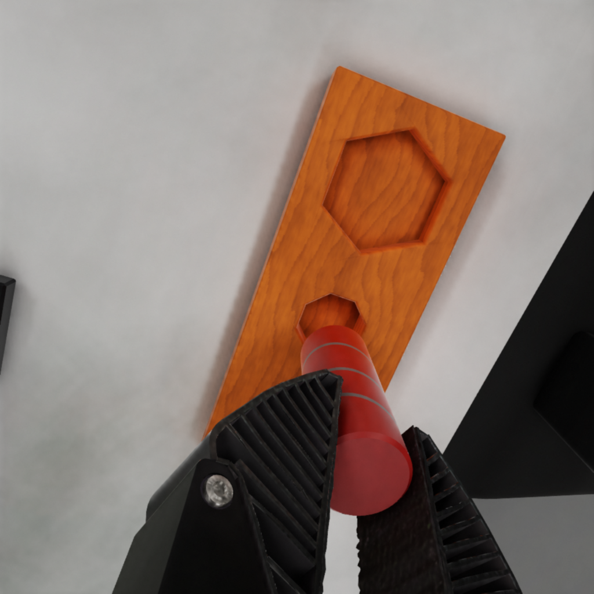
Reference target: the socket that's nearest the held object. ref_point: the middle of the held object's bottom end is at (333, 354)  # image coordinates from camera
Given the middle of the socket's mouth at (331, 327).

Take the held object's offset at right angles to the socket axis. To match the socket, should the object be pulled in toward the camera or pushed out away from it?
Pulled in
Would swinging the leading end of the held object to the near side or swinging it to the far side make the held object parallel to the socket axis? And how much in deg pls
1° to the far side
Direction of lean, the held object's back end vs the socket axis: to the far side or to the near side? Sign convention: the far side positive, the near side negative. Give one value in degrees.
1
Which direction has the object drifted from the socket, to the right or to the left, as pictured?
It has drifted to the left.
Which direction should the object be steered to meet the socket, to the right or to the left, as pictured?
It should be steered to the right.
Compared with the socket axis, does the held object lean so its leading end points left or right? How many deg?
1° right
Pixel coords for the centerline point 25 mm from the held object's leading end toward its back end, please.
(341, 390)
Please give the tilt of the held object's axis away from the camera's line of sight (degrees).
27
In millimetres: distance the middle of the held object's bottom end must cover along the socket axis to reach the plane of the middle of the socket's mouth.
21 mm
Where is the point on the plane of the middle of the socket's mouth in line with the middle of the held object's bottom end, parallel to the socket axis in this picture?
(327, 332)
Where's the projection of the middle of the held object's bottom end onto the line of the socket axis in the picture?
(337, 348)
